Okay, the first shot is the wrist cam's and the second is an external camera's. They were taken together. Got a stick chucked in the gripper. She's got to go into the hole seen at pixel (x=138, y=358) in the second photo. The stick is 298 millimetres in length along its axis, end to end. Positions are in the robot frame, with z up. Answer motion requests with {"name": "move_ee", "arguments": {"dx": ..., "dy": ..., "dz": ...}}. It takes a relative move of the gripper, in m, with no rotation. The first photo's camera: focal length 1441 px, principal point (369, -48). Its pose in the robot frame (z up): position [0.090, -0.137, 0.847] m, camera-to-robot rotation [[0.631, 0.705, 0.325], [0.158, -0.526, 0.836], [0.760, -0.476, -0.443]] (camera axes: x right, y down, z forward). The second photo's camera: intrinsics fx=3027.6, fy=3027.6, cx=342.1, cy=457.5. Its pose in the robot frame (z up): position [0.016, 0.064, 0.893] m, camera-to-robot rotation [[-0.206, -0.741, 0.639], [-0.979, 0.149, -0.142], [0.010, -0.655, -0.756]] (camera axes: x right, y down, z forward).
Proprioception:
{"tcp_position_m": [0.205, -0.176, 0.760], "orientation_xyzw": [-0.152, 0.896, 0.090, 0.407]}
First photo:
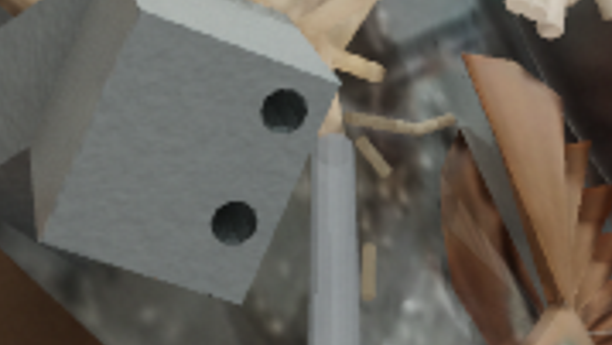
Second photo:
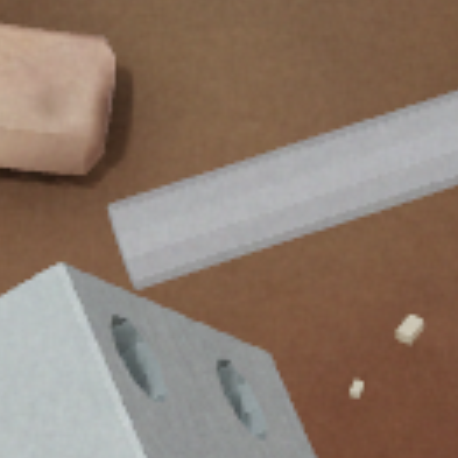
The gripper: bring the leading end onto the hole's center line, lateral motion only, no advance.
{"name": "move_ee", "arguments": {"dx": -0.010, "dy": -0.001, "dz": -0.001}}
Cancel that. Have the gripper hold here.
{"name": "move_ee", "arguments": {"dx": 0.000, "dy": 0.000, "dz": 0.000}}
